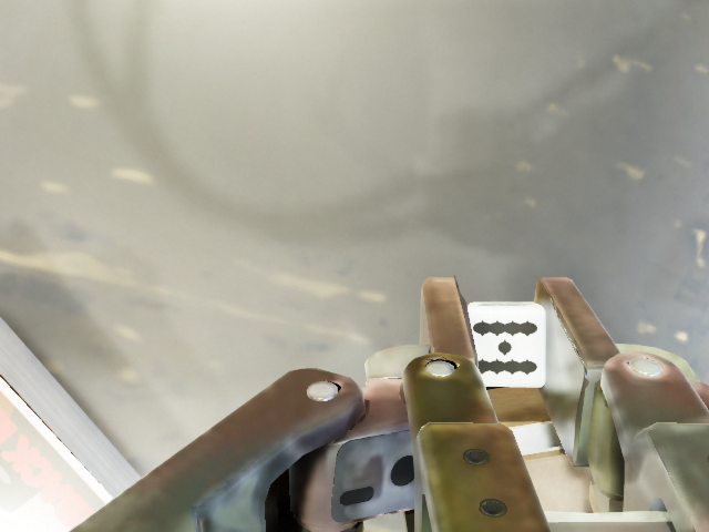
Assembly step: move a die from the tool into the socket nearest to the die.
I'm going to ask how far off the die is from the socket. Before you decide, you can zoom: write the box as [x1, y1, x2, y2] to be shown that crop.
[440, 240, 680, 480]
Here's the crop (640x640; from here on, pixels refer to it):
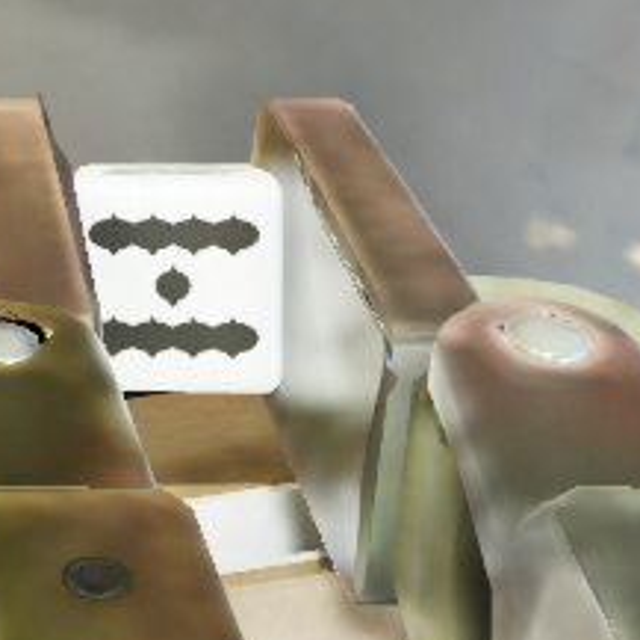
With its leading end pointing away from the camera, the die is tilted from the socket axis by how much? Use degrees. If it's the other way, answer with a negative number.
-1.9
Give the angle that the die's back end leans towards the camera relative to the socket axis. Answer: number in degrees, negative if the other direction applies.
-1.9
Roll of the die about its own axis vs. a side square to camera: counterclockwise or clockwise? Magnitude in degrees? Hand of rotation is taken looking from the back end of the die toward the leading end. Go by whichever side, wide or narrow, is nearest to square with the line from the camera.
counterclockwise, 0.3°
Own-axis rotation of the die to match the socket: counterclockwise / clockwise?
counterclockwise
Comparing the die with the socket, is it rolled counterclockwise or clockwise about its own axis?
clockwise
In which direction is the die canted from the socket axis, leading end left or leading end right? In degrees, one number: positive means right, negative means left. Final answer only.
-8.4
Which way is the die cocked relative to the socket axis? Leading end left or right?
left
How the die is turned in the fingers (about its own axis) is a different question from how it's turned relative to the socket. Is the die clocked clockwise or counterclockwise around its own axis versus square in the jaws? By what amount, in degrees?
clockwise, 9.9°
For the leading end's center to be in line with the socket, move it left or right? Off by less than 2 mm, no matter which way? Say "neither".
right
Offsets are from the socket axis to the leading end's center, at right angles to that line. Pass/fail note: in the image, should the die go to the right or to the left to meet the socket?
To the right
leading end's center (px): (172, 376)
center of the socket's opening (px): (251, 526)
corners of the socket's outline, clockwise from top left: (120, 515), (338, 482), (397, 538), (154, 576)
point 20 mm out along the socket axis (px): (211, 269)
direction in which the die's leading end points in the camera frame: [0.01, 1.00, 0.02]
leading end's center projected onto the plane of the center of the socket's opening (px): (196, 534)
